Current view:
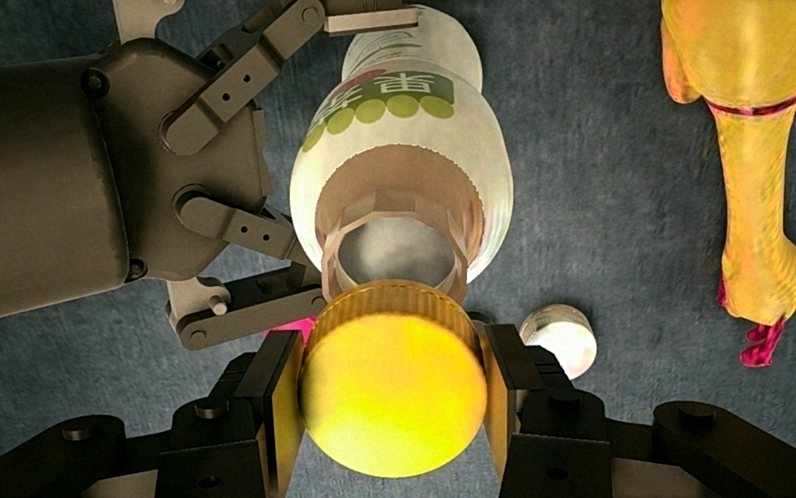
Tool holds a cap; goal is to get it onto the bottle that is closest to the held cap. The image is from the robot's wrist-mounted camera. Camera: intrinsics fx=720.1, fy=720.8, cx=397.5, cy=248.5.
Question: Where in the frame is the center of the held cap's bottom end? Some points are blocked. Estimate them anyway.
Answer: (393, 359)
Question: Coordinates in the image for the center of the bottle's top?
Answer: (394, 278)
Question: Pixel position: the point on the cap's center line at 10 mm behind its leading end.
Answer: (392, 383)
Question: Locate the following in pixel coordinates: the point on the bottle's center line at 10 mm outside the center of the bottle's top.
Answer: (393, 300)
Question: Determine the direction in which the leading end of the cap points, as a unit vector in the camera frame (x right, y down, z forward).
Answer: [0.01, -0.35, 0.94]
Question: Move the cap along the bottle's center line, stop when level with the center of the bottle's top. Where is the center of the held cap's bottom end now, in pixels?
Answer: (394, 335)
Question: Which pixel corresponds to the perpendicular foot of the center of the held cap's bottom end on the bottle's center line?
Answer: (393, 300)
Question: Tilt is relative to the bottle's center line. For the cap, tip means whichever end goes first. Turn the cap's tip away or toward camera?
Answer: toward
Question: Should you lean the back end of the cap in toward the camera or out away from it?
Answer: away
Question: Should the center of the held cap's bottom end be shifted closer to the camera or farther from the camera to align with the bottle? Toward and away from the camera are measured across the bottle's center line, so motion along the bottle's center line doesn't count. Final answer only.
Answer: Closer
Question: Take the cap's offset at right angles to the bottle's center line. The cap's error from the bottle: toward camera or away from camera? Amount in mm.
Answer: Away from camera, 15.1 mm.
